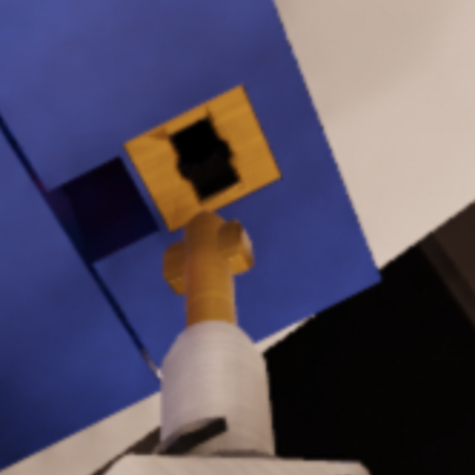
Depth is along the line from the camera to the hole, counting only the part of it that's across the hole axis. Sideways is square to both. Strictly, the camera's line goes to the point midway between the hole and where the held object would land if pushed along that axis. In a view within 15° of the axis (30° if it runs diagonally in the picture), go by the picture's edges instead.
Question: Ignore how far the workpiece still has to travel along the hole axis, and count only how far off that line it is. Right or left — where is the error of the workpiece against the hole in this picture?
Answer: Left
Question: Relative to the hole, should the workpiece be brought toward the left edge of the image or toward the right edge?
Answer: It should be brought toward the right edge.
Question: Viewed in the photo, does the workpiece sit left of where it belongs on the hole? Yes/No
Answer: Yes
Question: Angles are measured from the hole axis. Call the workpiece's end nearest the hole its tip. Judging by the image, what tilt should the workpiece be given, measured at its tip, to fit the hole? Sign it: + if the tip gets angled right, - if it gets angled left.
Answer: -14°
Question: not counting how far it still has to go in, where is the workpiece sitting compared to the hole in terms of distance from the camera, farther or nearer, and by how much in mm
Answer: farther, 0.8 mm
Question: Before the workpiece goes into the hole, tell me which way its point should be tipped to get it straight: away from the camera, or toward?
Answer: Toward
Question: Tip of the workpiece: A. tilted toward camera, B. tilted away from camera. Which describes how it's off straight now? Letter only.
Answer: B
